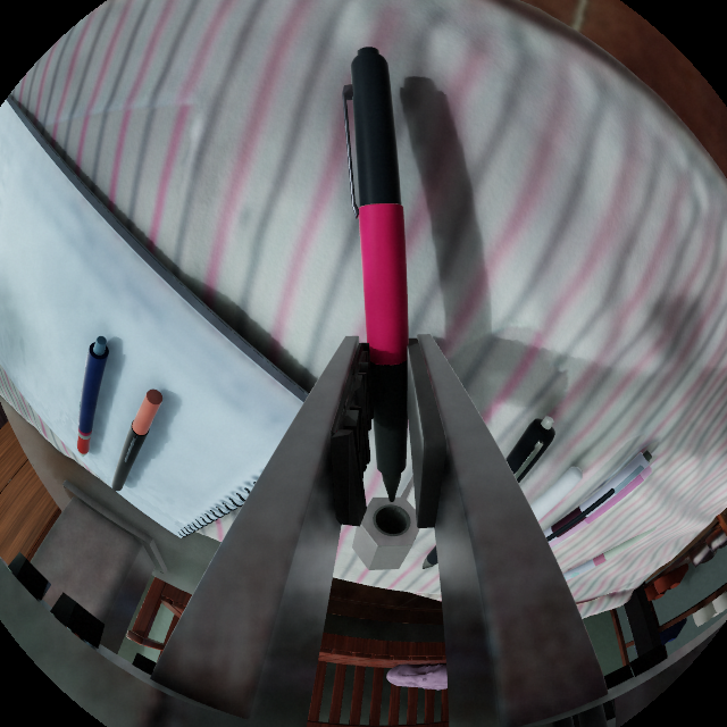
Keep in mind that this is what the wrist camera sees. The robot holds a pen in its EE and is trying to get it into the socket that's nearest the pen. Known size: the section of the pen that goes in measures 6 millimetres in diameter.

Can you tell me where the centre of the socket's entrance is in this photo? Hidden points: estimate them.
(391, 520)
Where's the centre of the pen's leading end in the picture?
(391, 500)
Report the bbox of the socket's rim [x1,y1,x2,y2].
[375, 506, 408, 533]
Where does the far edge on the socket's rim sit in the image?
(396, 507)
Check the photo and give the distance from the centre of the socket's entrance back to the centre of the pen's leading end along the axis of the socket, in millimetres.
2.1 mm
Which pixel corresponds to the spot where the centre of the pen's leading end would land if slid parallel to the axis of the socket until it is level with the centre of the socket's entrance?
(390, 503)
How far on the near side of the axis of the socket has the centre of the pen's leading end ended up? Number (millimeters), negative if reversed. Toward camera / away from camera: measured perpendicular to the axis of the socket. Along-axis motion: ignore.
-6.8
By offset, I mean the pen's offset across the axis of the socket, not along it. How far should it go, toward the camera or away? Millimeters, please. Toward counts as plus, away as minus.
+6.8 mm
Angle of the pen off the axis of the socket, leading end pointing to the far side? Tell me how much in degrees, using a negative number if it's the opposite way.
-5
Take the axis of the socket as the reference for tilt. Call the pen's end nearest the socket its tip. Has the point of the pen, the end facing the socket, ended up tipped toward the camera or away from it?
Toward the camera
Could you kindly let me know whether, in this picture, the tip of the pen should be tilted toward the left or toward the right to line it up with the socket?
The tip should be tilted toward the left.
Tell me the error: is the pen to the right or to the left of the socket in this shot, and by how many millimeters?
To the left, 2.3 millimeters
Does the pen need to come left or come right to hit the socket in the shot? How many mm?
Right, 2.3 mm
